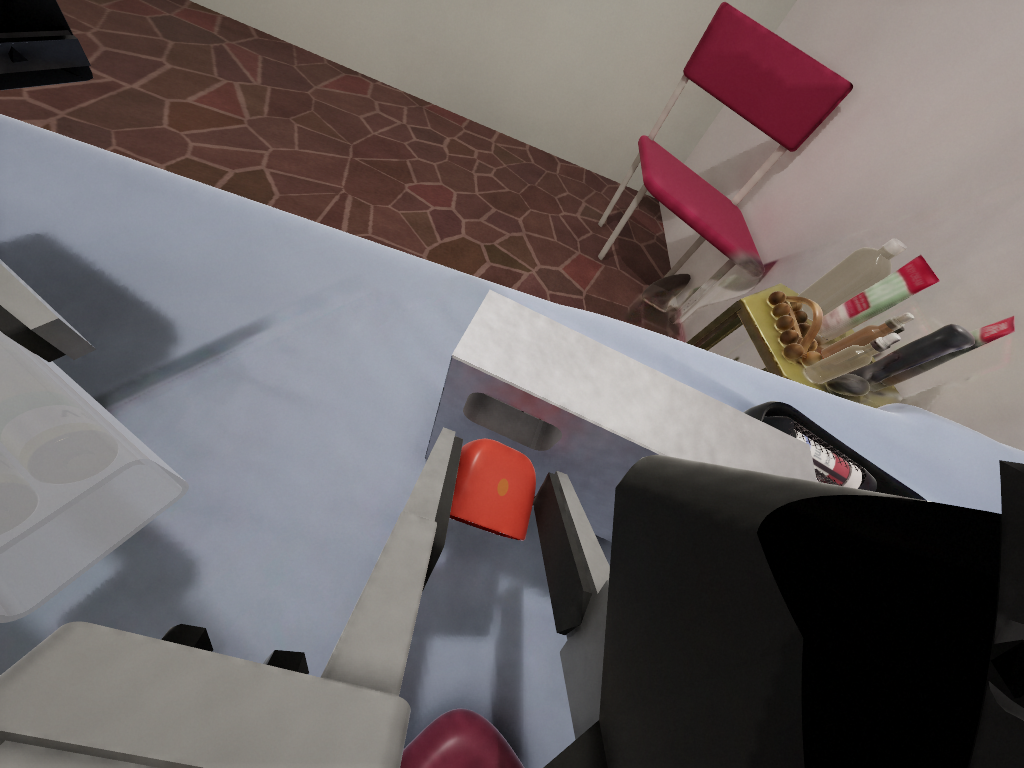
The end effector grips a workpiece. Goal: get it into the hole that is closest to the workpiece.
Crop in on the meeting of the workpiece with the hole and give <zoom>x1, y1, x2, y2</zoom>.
<zoom>410, 370, 640, 600</zoom>
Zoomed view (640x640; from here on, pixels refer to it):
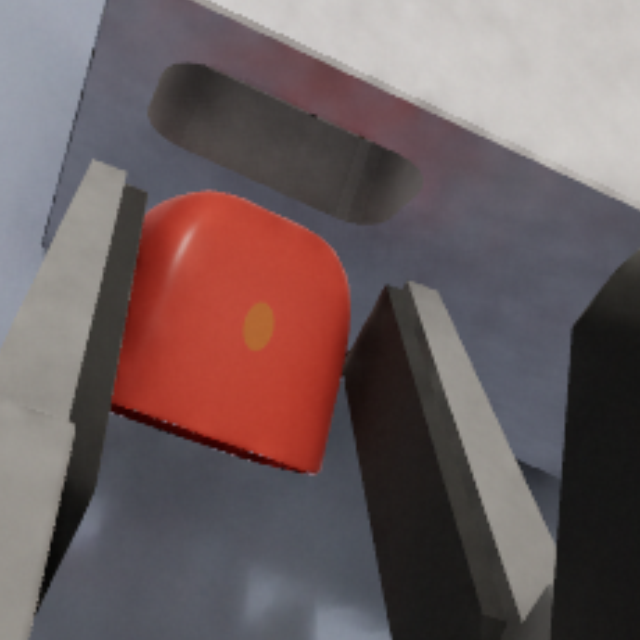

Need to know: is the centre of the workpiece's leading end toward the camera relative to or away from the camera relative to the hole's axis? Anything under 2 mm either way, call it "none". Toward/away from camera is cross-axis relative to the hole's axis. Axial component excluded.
away

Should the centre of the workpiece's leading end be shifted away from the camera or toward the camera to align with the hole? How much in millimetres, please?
4 mm toward

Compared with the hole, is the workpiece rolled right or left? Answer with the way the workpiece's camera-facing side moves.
right

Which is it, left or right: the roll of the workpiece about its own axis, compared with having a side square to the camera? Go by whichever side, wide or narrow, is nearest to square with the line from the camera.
right

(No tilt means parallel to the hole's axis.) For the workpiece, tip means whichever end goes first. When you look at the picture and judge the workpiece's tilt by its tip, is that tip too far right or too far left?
The tip is too far left.

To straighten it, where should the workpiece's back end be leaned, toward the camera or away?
It should be leaned toward the camera.

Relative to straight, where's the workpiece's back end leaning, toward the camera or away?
It's leaning away from the camera.

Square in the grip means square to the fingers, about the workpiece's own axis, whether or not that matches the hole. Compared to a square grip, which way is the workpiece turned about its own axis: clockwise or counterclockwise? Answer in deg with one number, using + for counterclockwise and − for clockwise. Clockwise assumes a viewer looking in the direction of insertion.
-14
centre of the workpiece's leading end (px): (256, 215)
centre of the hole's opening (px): (280, 149)
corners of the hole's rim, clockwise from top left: (171, 48), (440, 173), (372, 234), (139, 128)
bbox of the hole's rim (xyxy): [139, 48, 440, 234]
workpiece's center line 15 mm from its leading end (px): (219, 339)
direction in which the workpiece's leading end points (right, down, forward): [0.27, -0.85, 0.44]
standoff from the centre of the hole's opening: 7 mm
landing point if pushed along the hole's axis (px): (275, 165)
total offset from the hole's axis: 4 mm
